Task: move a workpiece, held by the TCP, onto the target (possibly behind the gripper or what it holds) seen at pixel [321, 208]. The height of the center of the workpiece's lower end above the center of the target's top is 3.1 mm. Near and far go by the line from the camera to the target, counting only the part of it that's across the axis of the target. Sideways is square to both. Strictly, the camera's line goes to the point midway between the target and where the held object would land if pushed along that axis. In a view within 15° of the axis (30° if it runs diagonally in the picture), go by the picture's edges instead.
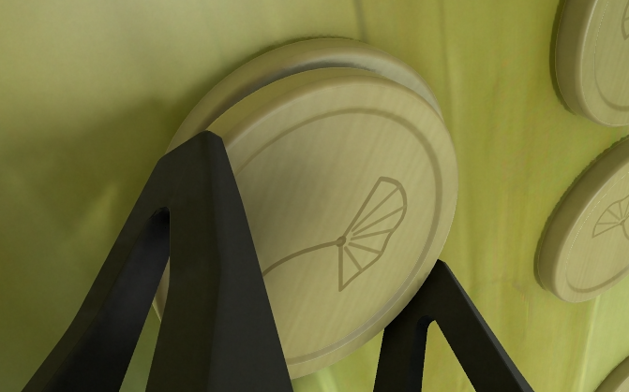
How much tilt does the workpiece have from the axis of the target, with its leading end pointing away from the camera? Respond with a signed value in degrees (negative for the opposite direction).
1
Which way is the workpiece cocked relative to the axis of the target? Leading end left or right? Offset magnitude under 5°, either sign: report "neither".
neither
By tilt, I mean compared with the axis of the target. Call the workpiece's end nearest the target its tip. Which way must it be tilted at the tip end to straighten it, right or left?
right
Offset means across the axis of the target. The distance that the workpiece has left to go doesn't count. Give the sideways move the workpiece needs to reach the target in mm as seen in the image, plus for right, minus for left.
+6 mm
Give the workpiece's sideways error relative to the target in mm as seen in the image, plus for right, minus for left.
-6 mm
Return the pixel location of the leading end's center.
(308, 228)
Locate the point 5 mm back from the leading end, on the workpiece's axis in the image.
(319, 239)
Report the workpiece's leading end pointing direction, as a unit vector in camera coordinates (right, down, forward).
[-0.51, -0.45, 0.73]
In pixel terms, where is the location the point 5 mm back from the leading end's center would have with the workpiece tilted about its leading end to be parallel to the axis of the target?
(319, 240)
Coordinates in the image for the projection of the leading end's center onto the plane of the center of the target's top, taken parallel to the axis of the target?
(302, 221)
